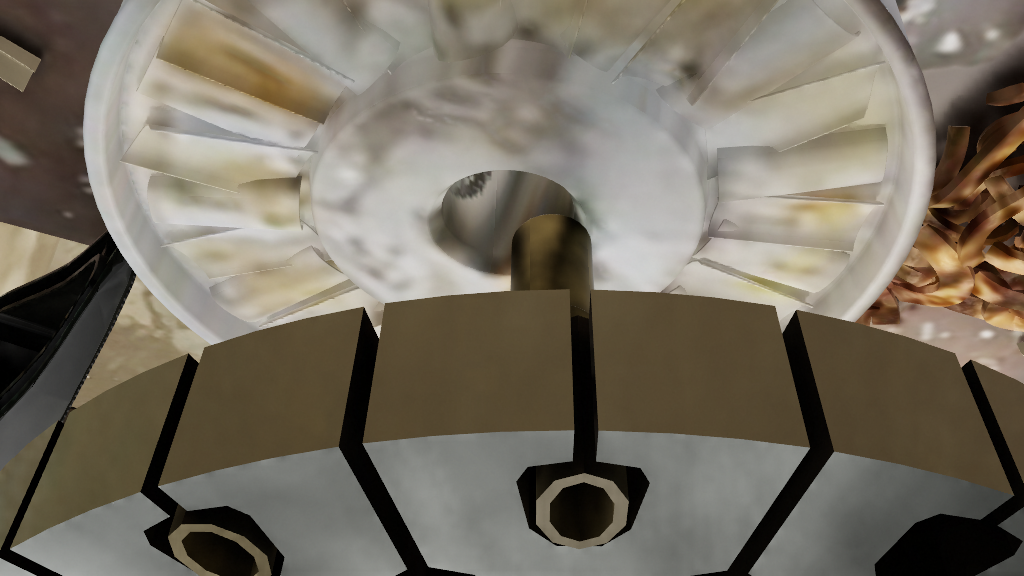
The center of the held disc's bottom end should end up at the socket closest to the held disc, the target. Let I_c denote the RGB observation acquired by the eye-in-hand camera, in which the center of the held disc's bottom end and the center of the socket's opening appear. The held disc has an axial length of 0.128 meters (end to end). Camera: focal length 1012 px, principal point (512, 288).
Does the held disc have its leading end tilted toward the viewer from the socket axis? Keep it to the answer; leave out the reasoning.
no
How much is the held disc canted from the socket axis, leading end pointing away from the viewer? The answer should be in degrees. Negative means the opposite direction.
9.2
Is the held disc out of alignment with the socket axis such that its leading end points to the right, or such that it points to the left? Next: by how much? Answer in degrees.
left, 0.5°
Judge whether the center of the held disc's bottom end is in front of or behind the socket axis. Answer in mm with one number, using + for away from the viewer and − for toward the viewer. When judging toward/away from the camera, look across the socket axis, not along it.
3
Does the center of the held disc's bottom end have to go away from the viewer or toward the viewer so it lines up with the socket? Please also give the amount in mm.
toward, 3 mm
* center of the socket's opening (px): (507, 226)
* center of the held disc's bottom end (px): (551, 244)
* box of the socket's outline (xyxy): [431, 172, 584, 274]
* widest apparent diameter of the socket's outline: 153 px
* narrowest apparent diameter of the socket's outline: 101 px
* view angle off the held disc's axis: 40.4°
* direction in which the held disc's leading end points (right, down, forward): [0.02, -0.68, 0.73]
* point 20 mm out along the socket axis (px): (503, 325)
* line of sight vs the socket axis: 48.7°
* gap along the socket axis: 1 mm
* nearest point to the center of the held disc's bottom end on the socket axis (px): (507, 232)
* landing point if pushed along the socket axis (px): (551, 237)
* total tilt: 9.3°
